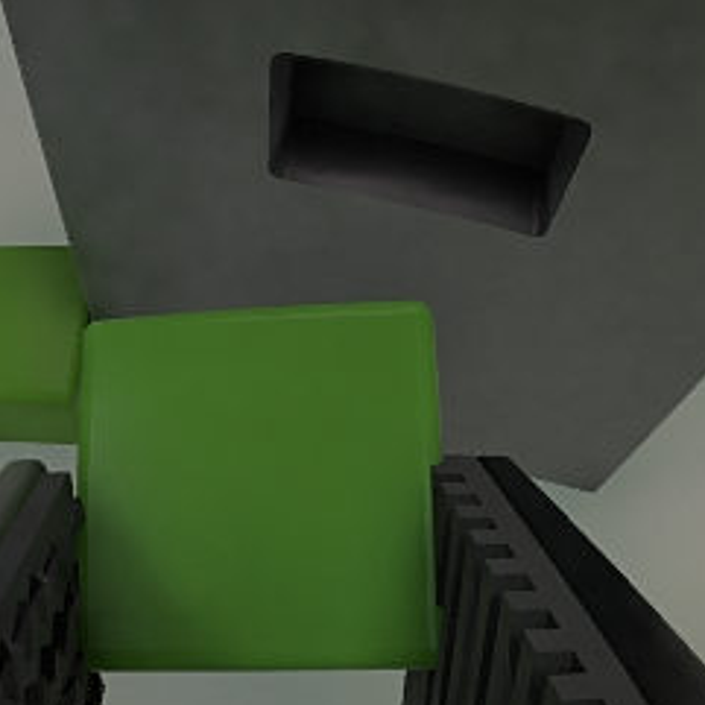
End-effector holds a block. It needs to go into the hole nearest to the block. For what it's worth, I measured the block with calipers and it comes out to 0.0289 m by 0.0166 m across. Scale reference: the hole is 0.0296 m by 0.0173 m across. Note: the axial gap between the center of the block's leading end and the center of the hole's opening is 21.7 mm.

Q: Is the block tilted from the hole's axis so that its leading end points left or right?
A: Left
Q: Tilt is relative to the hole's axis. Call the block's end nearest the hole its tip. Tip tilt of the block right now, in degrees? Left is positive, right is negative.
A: +15°
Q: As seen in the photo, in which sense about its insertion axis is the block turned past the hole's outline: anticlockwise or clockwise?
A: anticlockwise
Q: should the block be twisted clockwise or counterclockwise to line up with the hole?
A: clockwise
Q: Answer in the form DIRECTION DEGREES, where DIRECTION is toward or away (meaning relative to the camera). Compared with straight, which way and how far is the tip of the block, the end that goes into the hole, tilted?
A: toward 10
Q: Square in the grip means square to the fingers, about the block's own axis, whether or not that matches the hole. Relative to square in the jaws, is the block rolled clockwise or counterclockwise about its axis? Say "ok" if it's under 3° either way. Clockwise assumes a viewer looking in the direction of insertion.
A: Counterclockwise
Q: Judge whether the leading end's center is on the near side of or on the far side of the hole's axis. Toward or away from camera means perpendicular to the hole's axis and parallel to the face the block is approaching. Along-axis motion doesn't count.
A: Far side
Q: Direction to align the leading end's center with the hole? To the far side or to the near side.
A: Near side
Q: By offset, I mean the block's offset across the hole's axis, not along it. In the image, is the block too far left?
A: Yes
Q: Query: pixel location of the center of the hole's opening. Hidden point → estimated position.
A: (420, 147)
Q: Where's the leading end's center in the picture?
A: (264, 339)
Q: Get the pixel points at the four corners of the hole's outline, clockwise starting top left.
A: (270, 50), (596, 124), (543, 240), (267, 177)
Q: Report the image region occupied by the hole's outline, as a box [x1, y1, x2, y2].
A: [267, 50, 596, 240]
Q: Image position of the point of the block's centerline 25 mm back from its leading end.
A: (267, 623)
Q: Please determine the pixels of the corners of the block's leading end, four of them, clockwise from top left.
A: (78, 317), (433, 294), (422, 364), (132, 379)
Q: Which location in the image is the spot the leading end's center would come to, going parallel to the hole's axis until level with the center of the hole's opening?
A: (313, 170)
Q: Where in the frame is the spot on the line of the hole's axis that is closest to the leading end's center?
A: (385, 324)
